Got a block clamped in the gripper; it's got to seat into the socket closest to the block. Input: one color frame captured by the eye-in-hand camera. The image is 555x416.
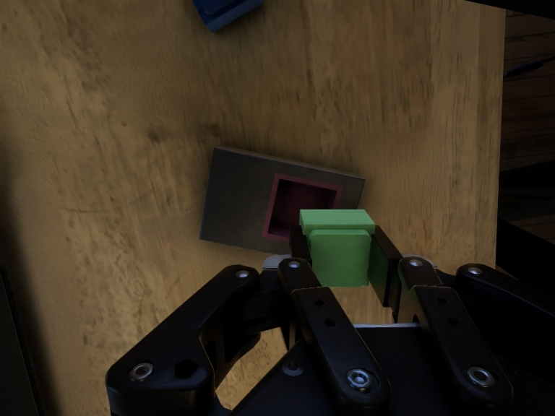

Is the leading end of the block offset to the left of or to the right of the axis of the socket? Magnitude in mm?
9.9 mm right
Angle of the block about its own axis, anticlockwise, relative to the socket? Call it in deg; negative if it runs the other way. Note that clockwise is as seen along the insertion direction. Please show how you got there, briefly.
Across its leading end, its midline runs from (298, 238) to (361, 238)
Matched to the socket, that would run from (299, 233) to (360, 244)
So it's rolled about 11° anticlockwise
=> 11
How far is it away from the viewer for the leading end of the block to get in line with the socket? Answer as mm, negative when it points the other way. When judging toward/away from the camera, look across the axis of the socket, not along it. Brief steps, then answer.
Leading end at (330, 238), socket at (301, 212)
Gap along the axis ≈ 23.0 mm
Pushed straight in, it lands at (324, 224)
Its miss has a component of 18.5 px away from the viewer
Scale that way ≈ 1.7 px/mm
Offset = 18.5 / 1.7 = 10.9 mm
=> -10.9
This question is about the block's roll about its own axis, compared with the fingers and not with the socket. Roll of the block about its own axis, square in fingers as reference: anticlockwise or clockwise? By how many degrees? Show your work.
Across its leading end, its midline runs from (298, 238) to (361, 238)
Square in the fingers, that would run from (298, 239) to (361, 238)
So it's rolled about 1° clockwise
=> 1° clockwise
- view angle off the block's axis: 26°
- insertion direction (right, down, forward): [0.00, -0.27, 0.96]
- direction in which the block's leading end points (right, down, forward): [-0.03, -0.33, 0.94]
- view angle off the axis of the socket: 17°
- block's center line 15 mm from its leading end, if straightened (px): (334, 250)
